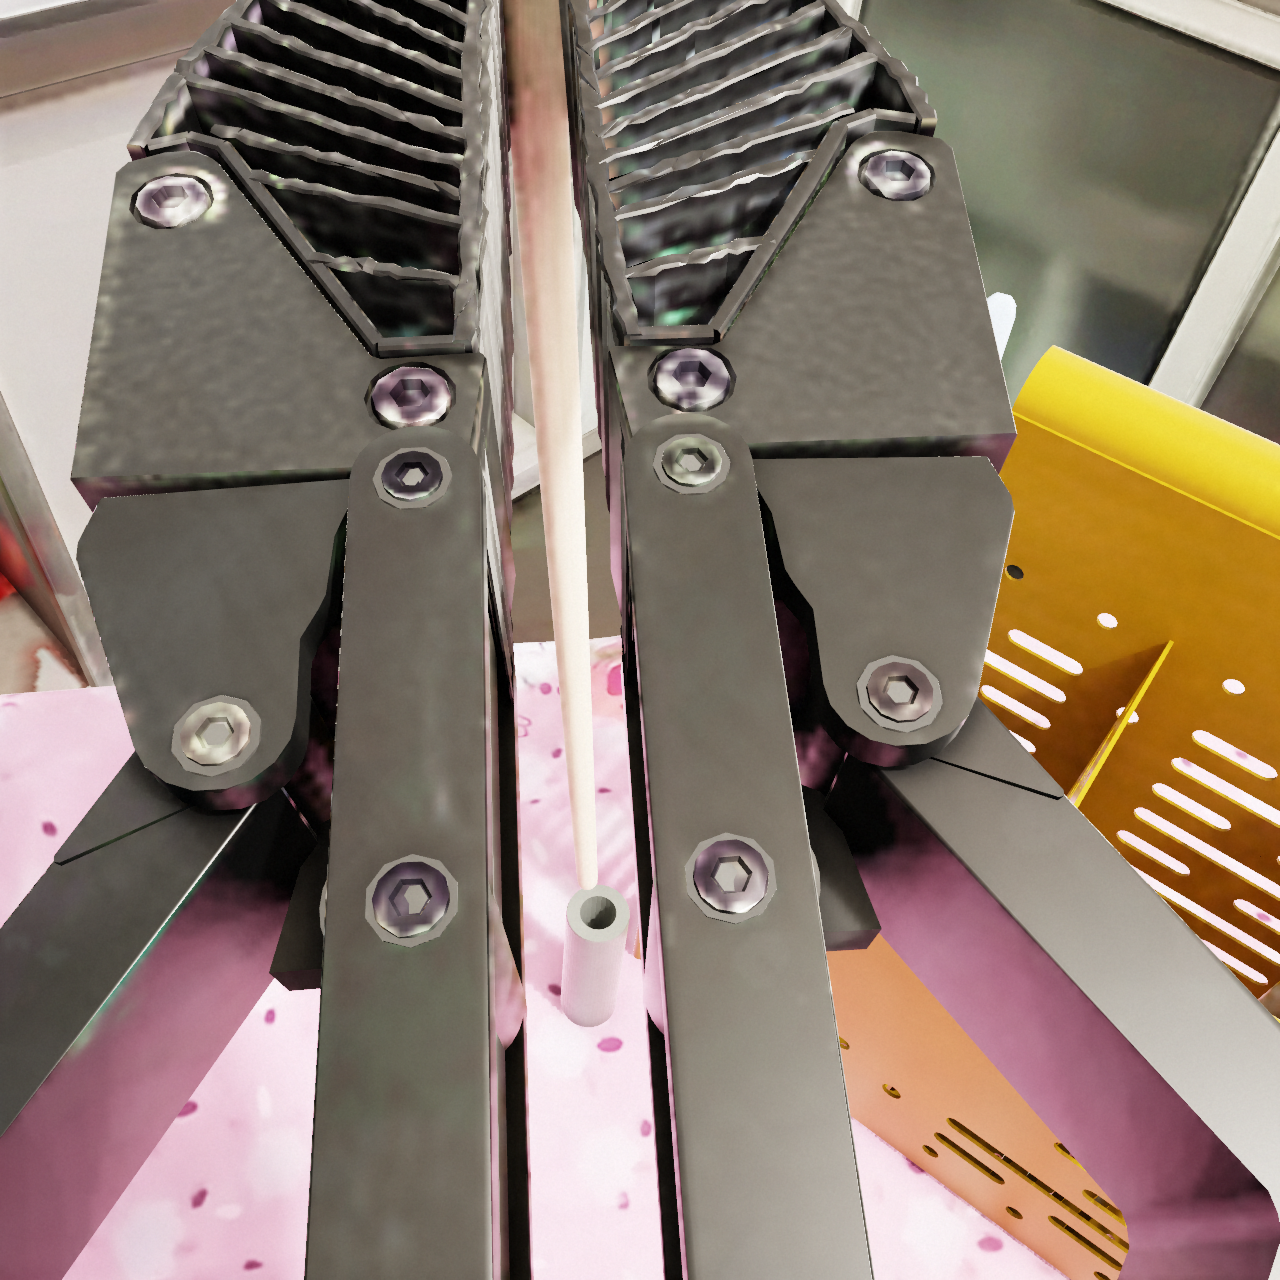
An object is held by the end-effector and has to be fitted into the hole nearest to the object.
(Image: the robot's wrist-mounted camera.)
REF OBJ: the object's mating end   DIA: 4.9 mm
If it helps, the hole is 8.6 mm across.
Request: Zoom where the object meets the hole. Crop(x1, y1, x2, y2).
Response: crop(500, 800, 700, 1000)
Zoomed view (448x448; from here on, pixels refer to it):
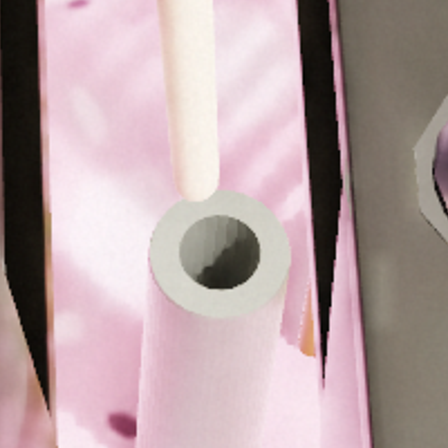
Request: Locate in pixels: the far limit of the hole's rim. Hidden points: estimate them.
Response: (223, 215)
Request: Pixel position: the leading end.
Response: (196, 186)
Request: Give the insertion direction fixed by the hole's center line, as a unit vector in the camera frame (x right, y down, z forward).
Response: [-0.08, 0.65, 0.76]
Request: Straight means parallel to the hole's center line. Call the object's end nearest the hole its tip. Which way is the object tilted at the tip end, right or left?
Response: Right
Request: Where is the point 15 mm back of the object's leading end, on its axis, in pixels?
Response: (191, 108)
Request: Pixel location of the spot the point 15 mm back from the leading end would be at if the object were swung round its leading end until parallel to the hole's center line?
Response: (203, 109)
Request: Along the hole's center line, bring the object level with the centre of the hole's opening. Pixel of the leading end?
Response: (188, 273)
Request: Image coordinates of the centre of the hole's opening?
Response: (219, 252)
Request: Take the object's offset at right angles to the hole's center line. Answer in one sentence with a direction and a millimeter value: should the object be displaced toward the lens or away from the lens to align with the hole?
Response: It should be displaced 2.8 mm away from the lens.
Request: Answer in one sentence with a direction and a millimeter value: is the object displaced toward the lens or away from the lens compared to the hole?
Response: It is displaced 2.8 mm toward the lens.
